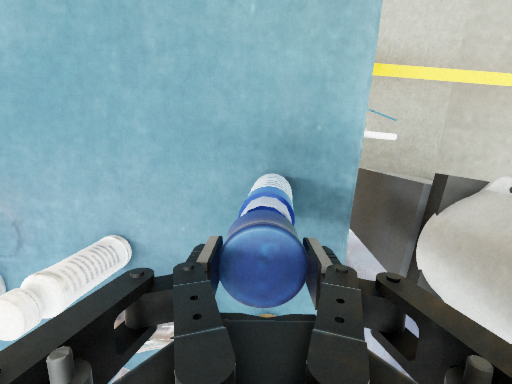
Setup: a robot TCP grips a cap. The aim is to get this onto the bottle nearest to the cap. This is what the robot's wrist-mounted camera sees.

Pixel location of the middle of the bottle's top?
(263, 231)
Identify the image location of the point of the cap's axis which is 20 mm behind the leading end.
(262, 258)
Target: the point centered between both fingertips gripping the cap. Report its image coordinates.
(262, 255)
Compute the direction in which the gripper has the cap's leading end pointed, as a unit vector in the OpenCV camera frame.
[0.01, -0.21, 0.98]
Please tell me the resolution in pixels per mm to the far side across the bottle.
1.4
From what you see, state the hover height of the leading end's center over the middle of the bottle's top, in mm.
17.3 mm
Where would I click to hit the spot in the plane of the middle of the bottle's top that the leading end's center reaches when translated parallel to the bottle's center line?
(264, 235)
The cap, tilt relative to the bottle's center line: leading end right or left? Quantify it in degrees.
left, 5 degrees
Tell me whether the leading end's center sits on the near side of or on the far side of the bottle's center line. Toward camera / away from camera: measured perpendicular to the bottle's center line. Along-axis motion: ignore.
far side
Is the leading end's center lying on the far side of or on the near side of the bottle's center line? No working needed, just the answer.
far side
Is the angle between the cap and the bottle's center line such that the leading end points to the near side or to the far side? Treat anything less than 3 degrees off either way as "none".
none
